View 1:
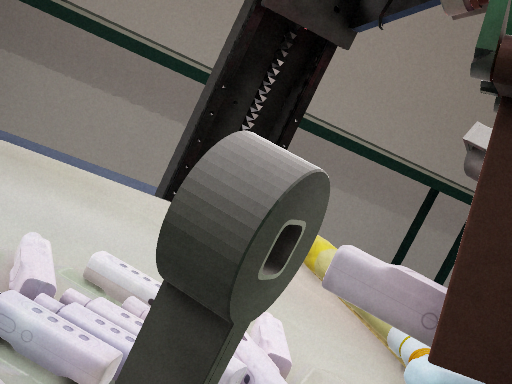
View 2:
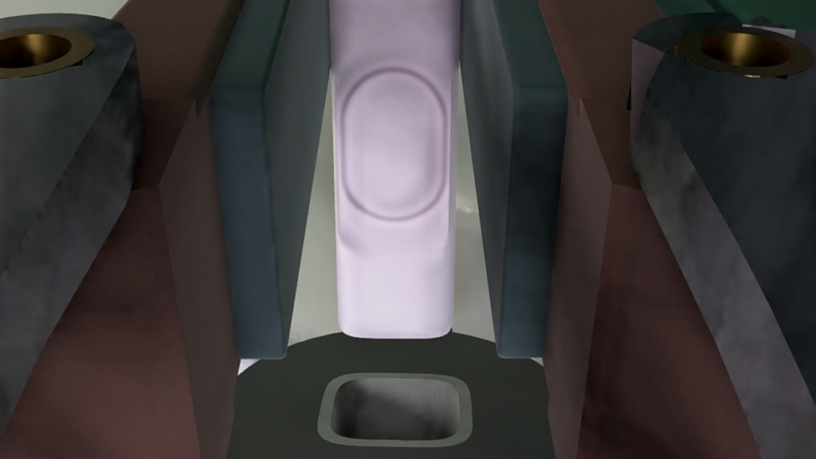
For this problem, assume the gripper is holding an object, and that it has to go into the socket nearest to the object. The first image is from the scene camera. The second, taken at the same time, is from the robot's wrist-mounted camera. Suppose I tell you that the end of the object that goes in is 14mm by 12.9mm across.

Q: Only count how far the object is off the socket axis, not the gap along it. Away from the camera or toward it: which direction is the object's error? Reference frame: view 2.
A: Toward the camera.
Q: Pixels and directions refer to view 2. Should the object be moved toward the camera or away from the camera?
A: away from the camera
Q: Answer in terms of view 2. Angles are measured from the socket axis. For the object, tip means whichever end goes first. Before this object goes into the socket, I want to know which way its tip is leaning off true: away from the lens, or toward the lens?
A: Away from the lens
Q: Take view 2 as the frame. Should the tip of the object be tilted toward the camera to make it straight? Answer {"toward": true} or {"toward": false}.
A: {"toward": true}
